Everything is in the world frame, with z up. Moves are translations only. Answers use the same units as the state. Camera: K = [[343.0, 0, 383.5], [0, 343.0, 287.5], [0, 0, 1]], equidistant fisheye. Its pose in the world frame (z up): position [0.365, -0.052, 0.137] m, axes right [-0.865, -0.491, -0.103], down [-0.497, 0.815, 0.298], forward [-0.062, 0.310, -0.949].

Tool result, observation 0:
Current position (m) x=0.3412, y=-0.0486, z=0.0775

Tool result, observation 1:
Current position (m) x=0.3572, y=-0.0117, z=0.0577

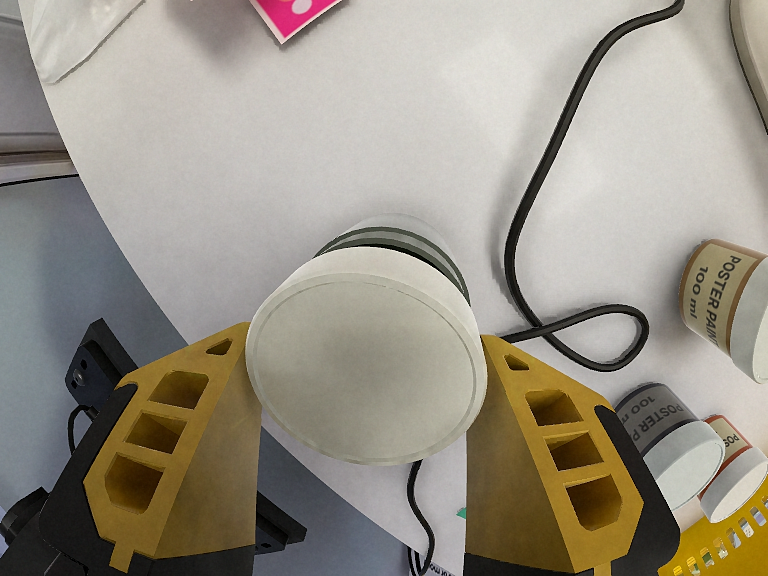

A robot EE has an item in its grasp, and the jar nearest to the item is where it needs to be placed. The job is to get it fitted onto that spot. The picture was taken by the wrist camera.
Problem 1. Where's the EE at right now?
x=0.3572, y=-0.0117, z=0.0577
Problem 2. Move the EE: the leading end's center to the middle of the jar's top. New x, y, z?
x=0.3580, y=-0.0156, z=0.0538
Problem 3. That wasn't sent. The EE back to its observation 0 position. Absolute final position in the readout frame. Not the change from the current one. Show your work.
Now at x=0.3572, y=-0.0117, z=0.0577
Move by x=-0.0160, y=-0.0369, z=0.0198
x: 0.3572 - 0.0160 = 0.3412
y: -0.0117 - 0.0369 = -0.0486
z: 0.0577 + 0.0198 = 0.0775
=> x=0.3412, y=-0.0486, z=0.0775
